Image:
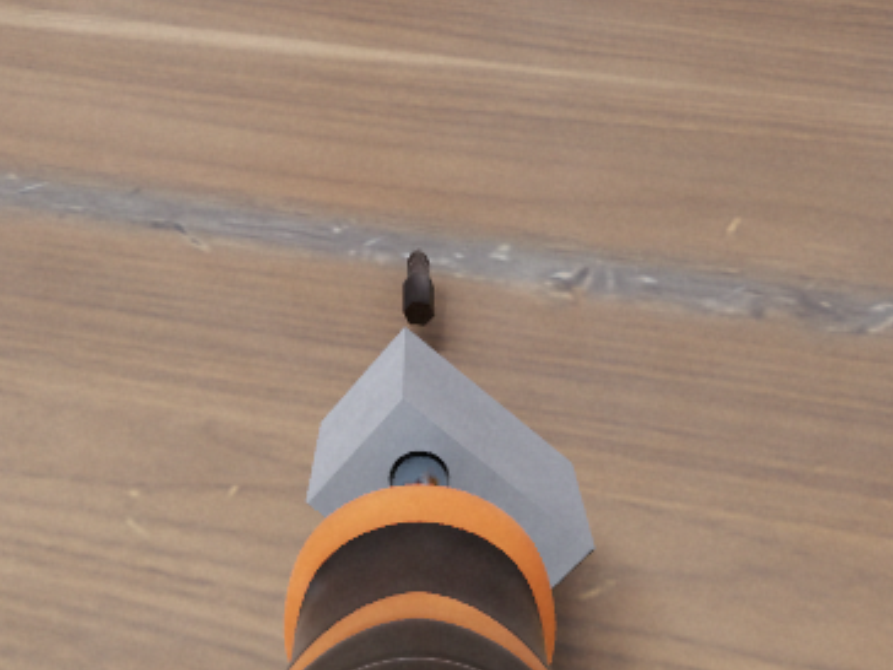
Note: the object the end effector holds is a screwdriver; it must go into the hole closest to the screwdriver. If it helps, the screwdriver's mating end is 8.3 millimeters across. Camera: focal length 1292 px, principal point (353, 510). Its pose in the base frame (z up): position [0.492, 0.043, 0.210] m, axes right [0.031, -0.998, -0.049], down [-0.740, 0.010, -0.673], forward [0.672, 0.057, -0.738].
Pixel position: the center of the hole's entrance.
(419, 479)
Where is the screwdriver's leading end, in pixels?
(420, 480)
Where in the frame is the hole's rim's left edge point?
(388, 479)
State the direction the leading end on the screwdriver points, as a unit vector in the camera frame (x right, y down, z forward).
[0.05, -0.33, 0.94]
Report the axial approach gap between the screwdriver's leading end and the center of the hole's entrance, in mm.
1 mm
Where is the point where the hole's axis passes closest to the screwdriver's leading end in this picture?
(419, 481)
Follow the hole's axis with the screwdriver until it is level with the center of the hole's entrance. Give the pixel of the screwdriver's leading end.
(420, 478)
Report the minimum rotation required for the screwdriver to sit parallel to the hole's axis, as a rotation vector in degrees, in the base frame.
[0, -6, 0]
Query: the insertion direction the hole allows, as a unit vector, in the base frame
[0.92, 0.00, -0.38]
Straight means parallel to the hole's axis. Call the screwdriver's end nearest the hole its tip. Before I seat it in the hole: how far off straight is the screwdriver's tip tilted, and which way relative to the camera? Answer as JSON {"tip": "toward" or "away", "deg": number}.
{"tip": "away", "deg": 5.8}
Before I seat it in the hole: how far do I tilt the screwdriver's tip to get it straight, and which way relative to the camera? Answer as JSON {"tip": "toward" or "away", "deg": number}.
{"tip": "toward", "deg": 5.8}
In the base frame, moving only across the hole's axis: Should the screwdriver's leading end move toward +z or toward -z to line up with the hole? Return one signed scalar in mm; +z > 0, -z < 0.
0
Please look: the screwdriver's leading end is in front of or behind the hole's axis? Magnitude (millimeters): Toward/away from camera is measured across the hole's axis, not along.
0 mm
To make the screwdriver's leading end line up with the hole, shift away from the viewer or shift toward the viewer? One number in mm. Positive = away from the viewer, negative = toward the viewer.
0
